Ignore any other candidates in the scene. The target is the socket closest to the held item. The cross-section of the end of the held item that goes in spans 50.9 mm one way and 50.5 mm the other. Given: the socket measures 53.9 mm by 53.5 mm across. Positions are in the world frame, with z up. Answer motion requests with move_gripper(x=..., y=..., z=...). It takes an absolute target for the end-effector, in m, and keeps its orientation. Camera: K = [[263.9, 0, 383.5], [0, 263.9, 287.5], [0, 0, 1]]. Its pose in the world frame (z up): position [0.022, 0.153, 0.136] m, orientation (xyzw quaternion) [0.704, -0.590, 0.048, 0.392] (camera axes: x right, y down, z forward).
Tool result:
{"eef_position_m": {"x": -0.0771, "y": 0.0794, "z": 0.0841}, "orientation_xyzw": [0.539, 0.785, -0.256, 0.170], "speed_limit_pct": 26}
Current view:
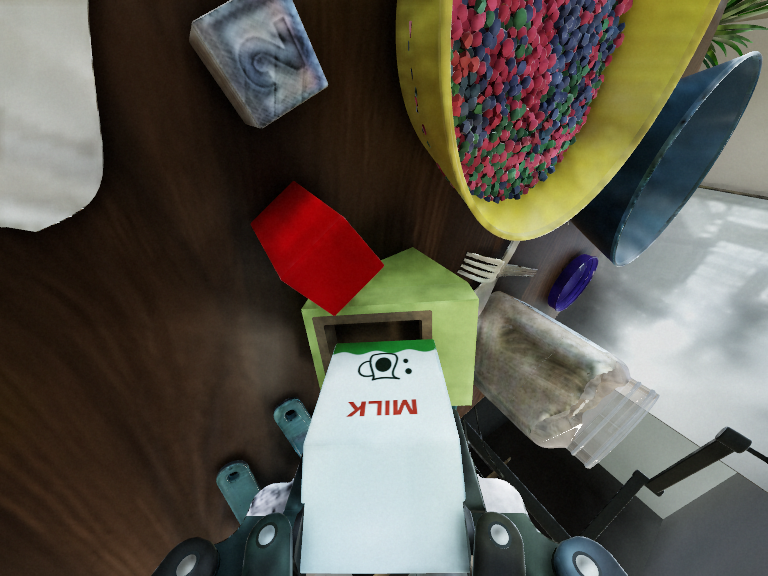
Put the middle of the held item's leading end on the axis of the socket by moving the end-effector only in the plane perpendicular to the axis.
move_gripper(x=-0.0768, y=0.0852, z=0.0799)
